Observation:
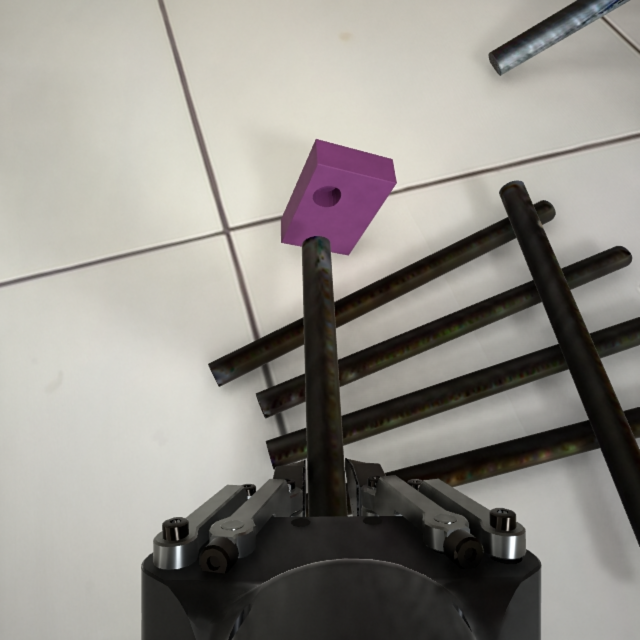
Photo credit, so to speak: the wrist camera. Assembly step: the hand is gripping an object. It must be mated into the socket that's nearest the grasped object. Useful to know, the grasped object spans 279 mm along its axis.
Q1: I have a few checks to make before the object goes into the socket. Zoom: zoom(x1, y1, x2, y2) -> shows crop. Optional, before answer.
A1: zoom(230, 150, 430, 350)
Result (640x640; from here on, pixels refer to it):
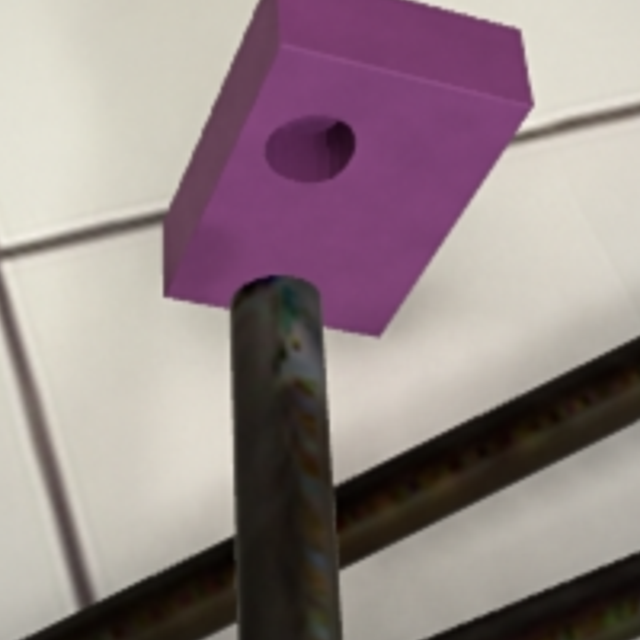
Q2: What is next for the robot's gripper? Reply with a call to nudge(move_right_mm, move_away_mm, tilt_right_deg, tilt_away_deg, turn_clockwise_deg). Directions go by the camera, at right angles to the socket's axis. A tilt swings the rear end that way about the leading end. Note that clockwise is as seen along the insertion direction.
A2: nudge(9.0, -4.5, 1, 3, 0)
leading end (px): (277, 306)
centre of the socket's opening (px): (312, 149)
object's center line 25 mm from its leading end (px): (281, 409)
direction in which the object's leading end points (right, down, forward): [-0.04, -0.84, 0.55]
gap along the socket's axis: 35.4 mm
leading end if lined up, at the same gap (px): (323, 288)
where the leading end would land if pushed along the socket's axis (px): (268, 169)
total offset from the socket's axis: 10.0 mm
